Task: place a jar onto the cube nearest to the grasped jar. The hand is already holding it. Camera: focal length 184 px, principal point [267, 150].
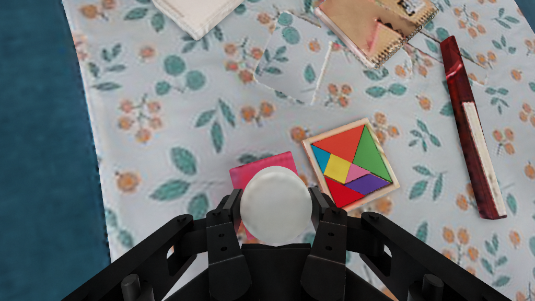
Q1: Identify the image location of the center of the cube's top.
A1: [270, 192]

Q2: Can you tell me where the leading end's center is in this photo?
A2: [275, 193]

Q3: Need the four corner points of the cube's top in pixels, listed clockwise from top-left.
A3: [228, 168], [290, 150], [312, 217], [247, 241]

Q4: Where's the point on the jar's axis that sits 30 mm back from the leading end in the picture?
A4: [275, 209]

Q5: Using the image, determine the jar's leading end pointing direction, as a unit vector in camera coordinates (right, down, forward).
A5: [0.04, -0.16, 0.99]

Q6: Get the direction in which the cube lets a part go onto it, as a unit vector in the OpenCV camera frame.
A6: [-0.14, 0.19, 0.97]

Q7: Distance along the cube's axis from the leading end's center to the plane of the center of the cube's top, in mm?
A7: Can't tell exactly when looking along the axis: about 18 to 38 mm. A look from the side would settle it.

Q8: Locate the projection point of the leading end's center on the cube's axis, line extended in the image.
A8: [274, 193]

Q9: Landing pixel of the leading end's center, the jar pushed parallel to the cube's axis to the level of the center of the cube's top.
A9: [271, 193]

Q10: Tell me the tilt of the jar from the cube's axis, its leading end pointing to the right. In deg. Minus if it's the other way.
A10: 10

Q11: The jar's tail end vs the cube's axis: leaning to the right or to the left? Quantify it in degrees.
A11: left, 10 degrees

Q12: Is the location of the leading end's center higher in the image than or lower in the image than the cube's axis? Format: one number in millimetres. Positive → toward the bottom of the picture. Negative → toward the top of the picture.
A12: 0.2

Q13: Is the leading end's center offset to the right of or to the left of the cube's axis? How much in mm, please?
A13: right, 0.4 mm

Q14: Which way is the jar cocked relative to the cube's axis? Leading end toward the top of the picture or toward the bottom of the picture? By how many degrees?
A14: up, 20 degrees

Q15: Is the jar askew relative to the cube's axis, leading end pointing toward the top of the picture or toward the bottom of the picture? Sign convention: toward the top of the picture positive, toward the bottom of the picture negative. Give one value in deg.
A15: 20
